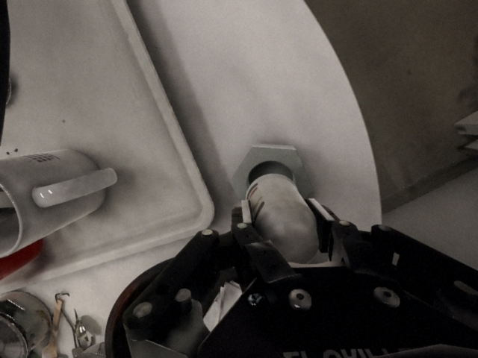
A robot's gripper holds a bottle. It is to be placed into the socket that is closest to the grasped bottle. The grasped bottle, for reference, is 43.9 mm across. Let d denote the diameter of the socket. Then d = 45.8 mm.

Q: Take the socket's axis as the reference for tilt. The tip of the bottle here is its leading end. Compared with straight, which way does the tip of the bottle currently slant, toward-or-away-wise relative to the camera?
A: Toward the camera
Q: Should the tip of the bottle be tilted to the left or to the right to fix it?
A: The tip should be tilted to the right.
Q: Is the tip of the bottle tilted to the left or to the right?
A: The tip is tilted to the left.
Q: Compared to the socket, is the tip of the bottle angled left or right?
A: Left.
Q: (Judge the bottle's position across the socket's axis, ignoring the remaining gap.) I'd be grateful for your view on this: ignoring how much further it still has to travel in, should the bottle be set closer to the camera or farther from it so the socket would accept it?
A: closer
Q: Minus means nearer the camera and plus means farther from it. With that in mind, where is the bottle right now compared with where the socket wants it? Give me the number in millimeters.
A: +4 mm
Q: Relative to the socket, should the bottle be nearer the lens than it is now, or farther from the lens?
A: Nearer
